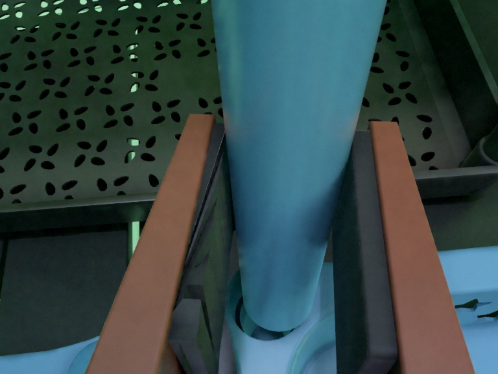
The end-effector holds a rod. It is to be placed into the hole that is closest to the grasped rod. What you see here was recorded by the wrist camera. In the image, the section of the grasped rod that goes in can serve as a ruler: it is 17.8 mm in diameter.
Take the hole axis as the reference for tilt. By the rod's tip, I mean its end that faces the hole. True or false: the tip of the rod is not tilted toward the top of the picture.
True
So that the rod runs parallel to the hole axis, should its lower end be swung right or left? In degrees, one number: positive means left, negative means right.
-1.0
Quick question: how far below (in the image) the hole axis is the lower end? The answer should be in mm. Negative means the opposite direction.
0
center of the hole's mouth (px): [266, 301]
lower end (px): [277, 299]
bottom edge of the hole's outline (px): [267, 340]
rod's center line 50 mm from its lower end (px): [286, 163]
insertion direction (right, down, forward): [0.04, 0.48, 0.88]
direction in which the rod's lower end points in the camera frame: [0.02, 0.65, 0.76]
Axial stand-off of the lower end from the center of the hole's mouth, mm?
Can't tell exactly when looking along the axis: about 0 to 10 mm. A look from the side would settle it.
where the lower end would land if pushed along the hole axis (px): [277, 302]
